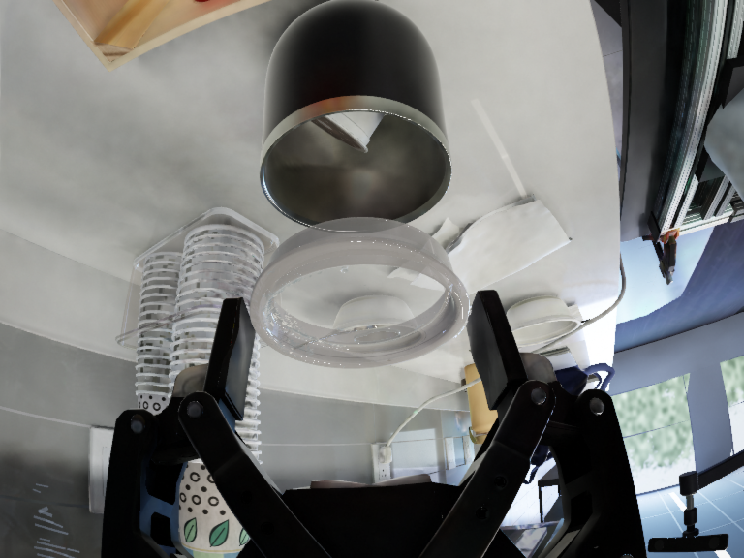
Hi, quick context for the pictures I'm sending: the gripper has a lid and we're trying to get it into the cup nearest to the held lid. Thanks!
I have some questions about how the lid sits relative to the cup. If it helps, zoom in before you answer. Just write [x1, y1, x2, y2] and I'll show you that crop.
[80, 70, 450, 440]
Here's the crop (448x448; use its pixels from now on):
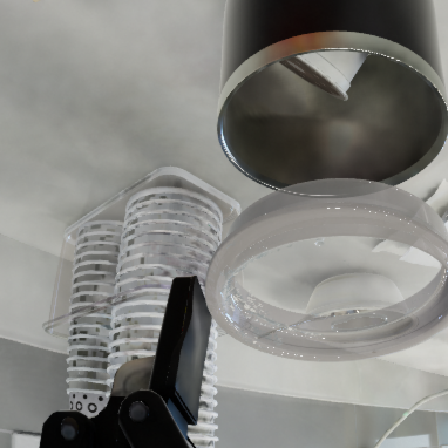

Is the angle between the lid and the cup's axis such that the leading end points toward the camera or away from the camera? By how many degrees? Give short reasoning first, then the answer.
Leading end at [338, 260]
20 mm back along its center line: [341, 316]
If it were straight, that would be at [341, 322]
The difference has a component of 4.2 px toward the camera
At about 0.98 px/mm, that's 4.2 / 0.98 = 4.3 mm
Its tail end leans asin(4.3 / 20) = 12° that way, so its leading end points away from the camera
Answer: 12° away

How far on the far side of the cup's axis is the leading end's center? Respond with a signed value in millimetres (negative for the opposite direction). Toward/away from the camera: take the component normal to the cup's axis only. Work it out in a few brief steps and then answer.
Leading end at [338, 260], cup at [333, 137]
Gap along the axis ≈ 40.0 mm
Pushed straight in, it lands at [334, 158]
Its miss has a component of 20.9 px away from the camera
Scale that way ≈ 1.77 px/mm
Offset = 20.9 / 1.77 = 11.8 mm
Answer: 11.8

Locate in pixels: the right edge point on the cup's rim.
[444, 134]

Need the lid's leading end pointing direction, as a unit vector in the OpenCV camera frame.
[-0.06, -0.79, 0.61]
